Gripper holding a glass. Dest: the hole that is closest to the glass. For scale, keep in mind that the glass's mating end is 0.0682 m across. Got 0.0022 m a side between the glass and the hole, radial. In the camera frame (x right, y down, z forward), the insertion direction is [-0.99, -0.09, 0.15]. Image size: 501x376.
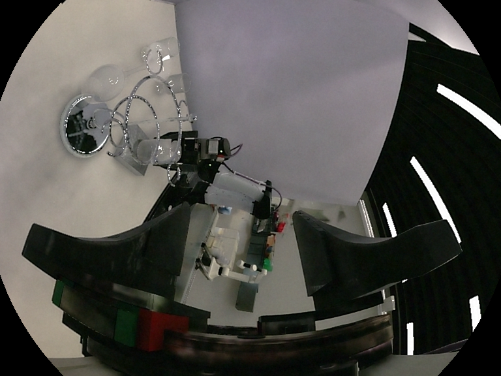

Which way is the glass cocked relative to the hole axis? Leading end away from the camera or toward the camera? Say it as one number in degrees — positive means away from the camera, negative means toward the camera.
1
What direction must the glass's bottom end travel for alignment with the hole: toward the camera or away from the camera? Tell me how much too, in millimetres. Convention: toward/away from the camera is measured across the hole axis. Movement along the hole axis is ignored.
Unclear from this view: somewhere between 8 mm toward and 11 mm away. I'd look again from closer, or from another side.
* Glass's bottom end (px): (145, 151)
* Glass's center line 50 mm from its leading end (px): (157, 151)
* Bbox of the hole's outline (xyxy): [131, 138, 148, 163]
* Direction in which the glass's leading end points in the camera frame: [-0.98, -0.09, 0.16]
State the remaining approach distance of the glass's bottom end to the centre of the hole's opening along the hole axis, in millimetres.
Can't tell exactly from this far: probably 8 to 66 mm. A closer look would help.
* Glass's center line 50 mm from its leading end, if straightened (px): (157, 151)
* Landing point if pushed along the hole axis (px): (141, 151)
